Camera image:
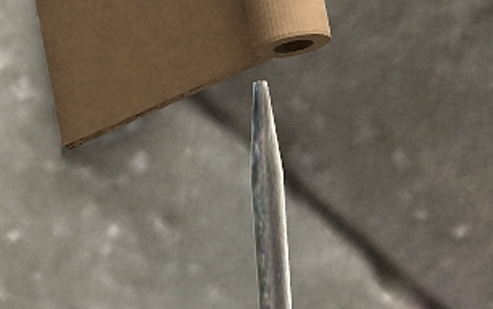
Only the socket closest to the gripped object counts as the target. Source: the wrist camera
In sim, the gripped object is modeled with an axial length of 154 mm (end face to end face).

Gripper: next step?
Swing the gripped object's back end 7° to the right and 15° nearer to the camera, pivoting on its leading end. Move the gripped object 6 mm to the right. Then push it straight in.
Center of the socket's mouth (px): x=293, y=46
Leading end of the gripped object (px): x=260, y=81
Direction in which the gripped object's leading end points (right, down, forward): [-0.06, -0.97, -0.22]
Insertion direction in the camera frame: [-0.19, -0.98, 0.04]
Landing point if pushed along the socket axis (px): x=254, y=54
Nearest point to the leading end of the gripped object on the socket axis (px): x=298, y=74
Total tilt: 17°
